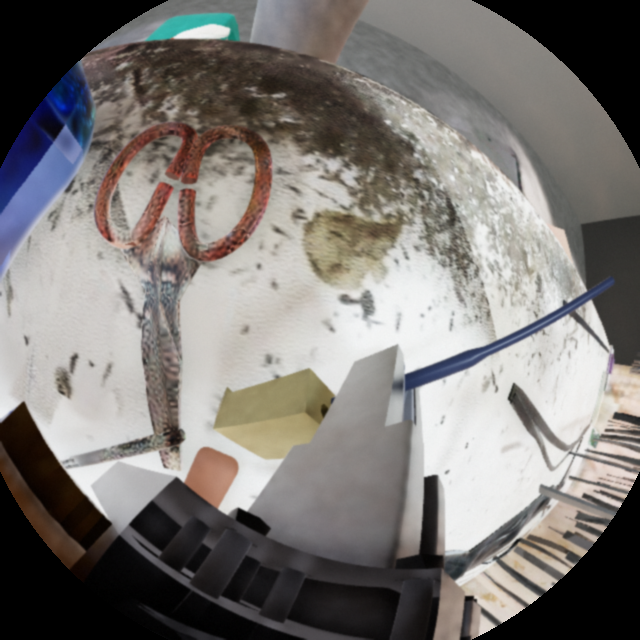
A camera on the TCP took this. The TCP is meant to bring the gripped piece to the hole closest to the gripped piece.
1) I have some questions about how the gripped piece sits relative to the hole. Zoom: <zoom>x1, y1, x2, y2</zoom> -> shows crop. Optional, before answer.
<zoom>270, 350, 370, 450</zoom>
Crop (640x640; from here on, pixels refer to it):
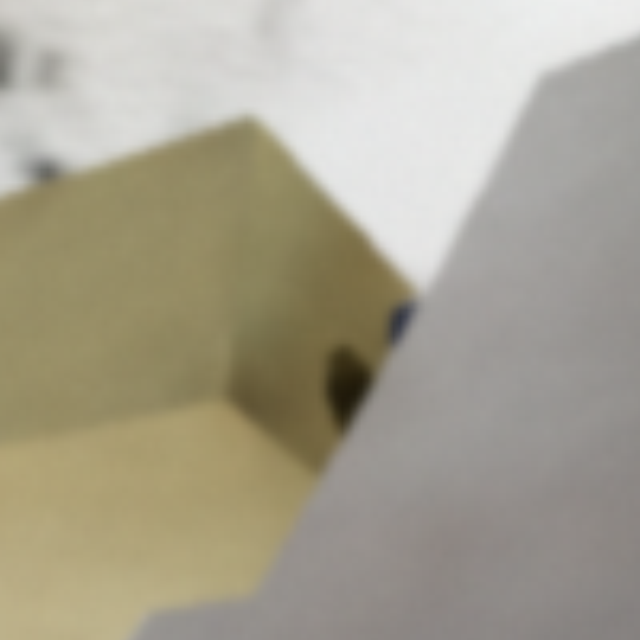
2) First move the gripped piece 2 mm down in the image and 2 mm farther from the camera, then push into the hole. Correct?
Not yet. Swing the gripped piece's tail end 7° farther from the camera, pivoting on its leading end. Then make that move, and slide it straight in.
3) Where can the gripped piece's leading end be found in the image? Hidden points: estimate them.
[415, 346]
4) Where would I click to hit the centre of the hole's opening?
[354, 399]
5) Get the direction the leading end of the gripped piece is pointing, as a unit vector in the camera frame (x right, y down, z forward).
[-0.80, 0.39, 0.45]
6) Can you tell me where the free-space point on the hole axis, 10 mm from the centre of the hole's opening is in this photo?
[518, 358]
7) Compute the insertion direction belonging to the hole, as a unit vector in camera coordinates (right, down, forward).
[-0.86, 0.36, 0.36]
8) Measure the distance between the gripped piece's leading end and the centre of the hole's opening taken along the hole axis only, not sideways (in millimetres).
5
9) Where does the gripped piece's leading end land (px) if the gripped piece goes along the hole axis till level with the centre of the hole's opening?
[327, 368]
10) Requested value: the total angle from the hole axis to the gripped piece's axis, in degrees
7
